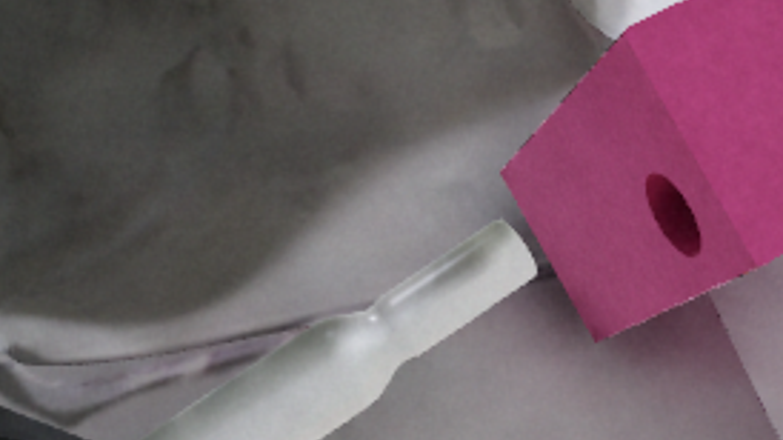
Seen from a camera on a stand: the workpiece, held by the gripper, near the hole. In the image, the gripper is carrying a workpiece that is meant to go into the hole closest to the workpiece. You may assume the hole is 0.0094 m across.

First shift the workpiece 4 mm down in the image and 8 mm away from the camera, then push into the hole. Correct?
Not yet. Swing the workpiece's tail end 5° up in the image and 9° towards the camera, pivoting on its leading end. Then make that move, and guide it straight in.
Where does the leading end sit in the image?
(520, 244)
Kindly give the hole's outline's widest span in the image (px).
94 px
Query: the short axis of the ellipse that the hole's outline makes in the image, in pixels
36 px
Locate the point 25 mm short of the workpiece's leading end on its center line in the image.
(280, 406)
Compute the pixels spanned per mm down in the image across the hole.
10.0
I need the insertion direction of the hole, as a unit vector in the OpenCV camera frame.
[0.82, -0.44, 0.37]
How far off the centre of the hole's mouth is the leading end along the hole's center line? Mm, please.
18 mm
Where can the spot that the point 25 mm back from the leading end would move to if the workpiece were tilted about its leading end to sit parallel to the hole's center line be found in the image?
(266, 381)
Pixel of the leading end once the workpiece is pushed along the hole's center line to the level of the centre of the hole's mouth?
(680, 158)
